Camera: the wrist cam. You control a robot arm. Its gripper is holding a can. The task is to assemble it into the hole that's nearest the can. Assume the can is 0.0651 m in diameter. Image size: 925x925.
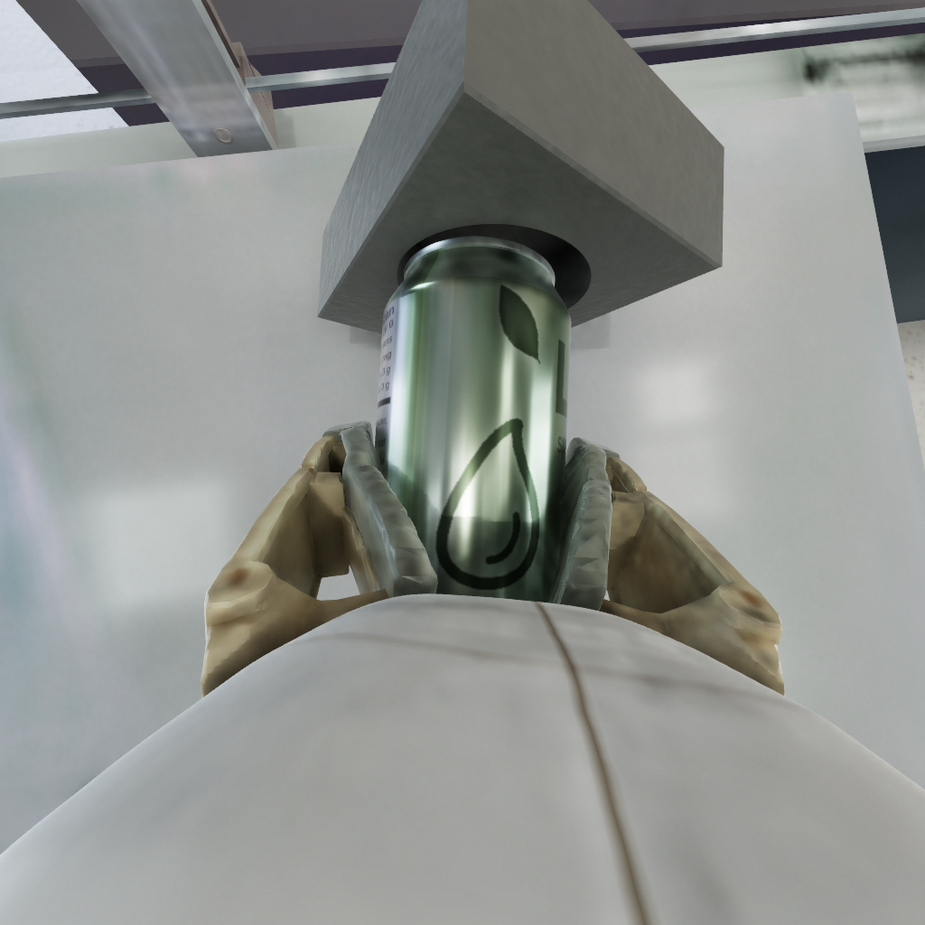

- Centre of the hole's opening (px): [492, 287]
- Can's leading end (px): [478, 282]
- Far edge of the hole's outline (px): [488, 326]
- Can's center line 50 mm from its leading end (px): [471, 421]
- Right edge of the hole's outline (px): [587, 290]
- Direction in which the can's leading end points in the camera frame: [0.05, -1.00, 0.05]
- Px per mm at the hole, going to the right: 2.7
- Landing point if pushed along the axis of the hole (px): [479, 277]
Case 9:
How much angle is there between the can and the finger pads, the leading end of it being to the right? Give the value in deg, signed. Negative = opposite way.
-2
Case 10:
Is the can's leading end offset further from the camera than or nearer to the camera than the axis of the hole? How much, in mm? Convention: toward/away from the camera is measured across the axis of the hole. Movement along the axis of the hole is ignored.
Nearer, 7.2 mm
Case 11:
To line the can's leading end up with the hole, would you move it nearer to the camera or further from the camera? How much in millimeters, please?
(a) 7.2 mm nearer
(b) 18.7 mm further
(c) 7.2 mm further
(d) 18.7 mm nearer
c
